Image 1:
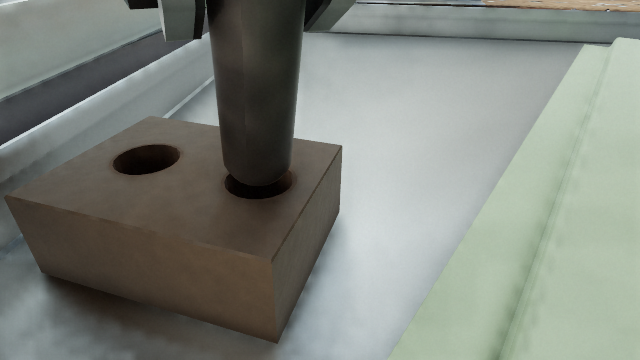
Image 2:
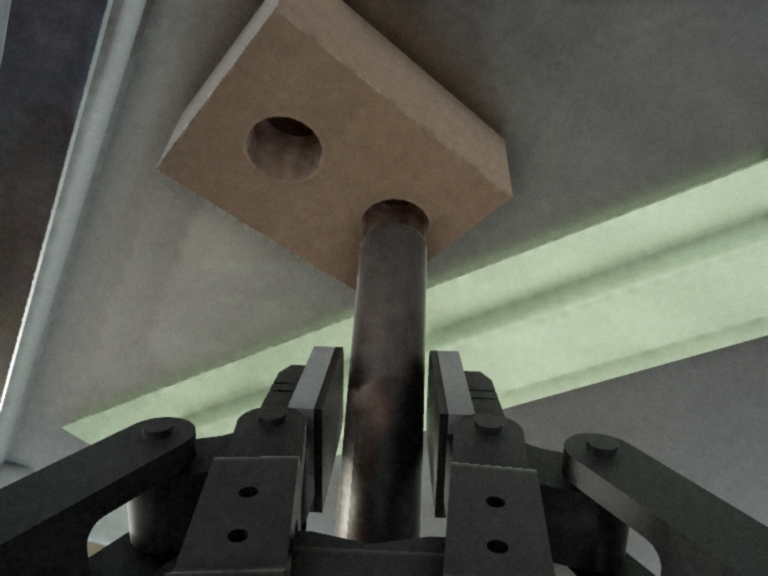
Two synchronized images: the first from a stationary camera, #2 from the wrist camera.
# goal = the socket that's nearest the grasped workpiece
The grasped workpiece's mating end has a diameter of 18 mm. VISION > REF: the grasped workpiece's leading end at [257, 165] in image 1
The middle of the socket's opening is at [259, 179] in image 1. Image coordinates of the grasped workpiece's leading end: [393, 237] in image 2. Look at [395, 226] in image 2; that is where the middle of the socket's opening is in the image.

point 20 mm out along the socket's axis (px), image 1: [253, 111]
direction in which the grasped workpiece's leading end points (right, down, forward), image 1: [-0.11, 0.67, 0.73]
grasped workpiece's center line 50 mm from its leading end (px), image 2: [384, 418]
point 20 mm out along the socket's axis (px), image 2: [392, 277]
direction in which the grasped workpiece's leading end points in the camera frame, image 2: [0.05, -0.89, 0.46]
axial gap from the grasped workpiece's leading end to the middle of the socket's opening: 4.6 mm
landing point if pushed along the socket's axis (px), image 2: [394, 226]
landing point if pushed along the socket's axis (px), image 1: [259, 179]
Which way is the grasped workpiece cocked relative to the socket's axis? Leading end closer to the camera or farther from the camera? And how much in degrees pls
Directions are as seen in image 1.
farther, 16 degrees
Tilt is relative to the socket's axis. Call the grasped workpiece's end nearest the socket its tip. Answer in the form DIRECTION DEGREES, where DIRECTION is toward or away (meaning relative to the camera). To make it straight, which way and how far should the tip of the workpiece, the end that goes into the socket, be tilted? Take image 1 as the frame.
toward 16
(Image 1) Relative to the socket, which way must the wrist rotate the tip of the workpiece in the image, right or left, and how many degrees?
Right, 3 degrees
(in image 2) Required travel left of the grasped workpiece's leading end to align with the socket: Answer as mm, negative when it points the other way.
-0.1
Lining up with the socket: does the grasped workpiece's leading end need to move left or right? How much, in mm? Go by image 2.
right, 0.1 mm
